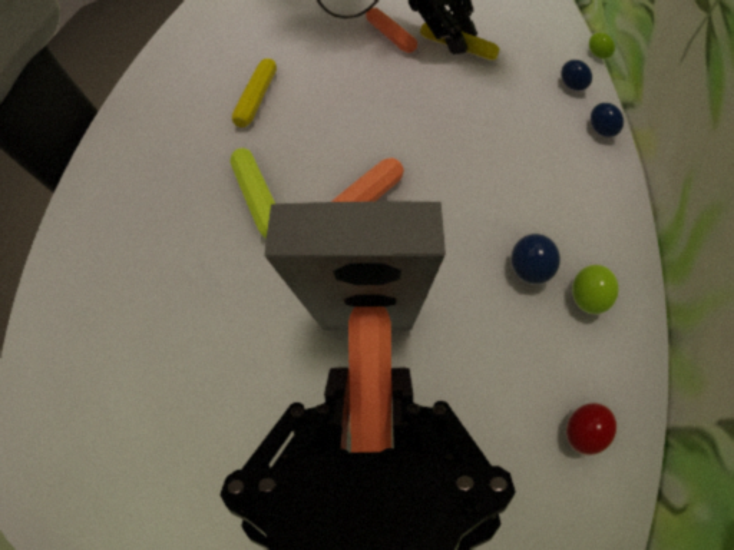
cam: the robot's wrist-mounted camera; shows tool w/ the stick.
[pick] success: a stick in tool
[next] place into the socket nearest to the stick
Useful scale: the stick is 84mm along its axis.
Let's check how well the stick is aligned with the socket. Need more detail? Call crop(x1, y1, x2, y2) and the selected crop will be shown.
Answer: crop(250, 230, 450, 430)
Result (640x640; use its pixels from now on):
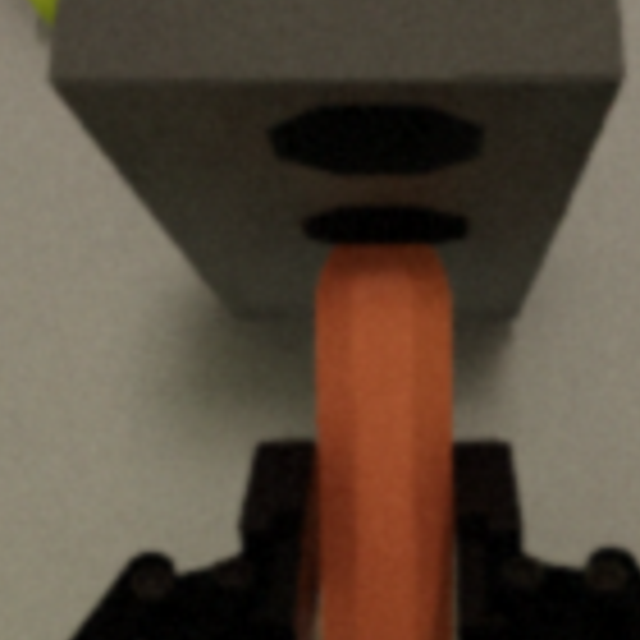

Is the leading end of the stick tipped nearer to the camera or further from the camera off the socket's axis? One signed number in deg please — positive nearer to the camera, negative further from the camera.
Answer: 14

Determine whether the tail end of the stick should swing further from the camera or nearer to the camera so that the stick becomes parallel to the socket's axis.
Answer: Nearer

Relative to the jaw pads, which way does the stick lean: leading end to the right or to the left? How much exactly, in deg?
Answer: 0 deg

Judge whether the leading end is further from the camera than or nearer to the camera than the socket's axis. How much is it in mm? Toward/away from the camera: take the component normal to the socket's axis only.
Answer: Hard to tell from this view: probably between 1.0 mm nearer and 10.0 mm further. A closer look or another angle would help.
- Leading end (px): (382, 244)
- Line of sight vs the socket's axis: 75 deg
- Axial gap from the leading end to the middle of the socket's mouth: 1.8 mm
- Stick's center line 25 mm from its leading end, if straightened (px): (381, 423)
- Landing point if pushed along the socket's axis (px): (382, 232)
